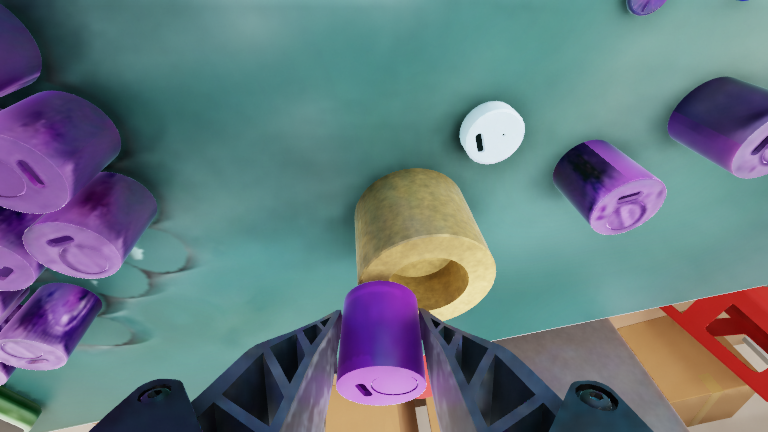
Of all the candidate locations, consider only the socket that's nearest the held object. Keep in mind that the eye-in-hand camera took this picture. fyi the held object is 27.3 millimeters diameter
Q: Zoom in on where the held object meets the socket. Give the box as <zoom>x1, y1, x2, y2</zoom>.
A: <zoom>230, 140, 510, 420</zoom>
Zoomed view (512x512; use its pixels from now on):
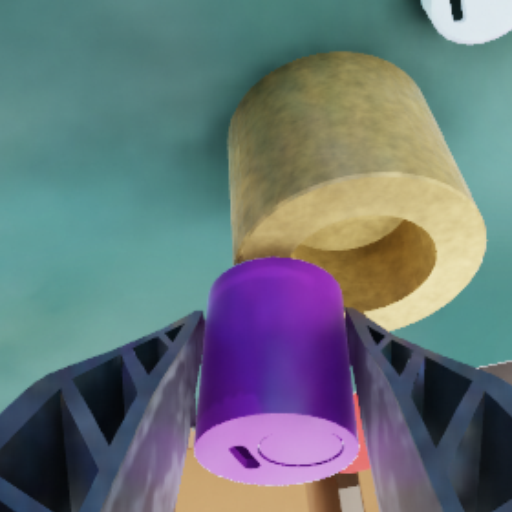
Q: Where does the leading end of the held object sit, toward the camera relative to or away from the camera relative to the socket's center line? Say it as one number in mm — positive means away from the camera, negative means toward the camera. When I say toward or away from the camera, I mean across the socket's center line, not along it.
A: 1.6
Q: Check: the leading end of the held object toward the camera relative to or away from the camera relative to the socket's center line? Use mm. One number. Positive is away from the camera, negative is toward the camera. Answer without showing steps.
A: 1.6
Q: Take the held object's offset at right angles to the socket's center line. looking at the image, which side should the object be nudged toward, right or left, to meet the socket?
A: right
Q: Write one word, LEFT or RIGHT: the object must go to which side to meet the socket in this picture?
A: RIGHT
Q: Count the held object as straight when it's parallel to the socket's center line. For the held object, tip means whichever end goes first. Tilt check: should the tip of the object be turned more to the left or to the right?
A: left
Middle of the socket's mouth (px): (361, 268)
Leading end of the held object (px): (275, 299)
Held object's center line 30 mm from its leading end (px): (276, 452)
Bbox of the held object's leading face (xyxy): [208, 256, 341, 336]
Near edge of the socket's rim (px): (356, 216)
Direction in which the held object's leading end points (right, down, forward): [-0.02, -0.64, 0.77]
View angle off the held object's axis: 55°
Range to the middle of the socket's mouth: 12.7 cm
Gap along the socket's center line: 2.8 mm
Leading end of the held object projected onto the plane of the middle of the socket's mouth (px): (274, 288)
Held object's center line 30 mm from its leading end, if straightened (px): (291, 451)
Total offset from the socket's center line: 18.5 mm
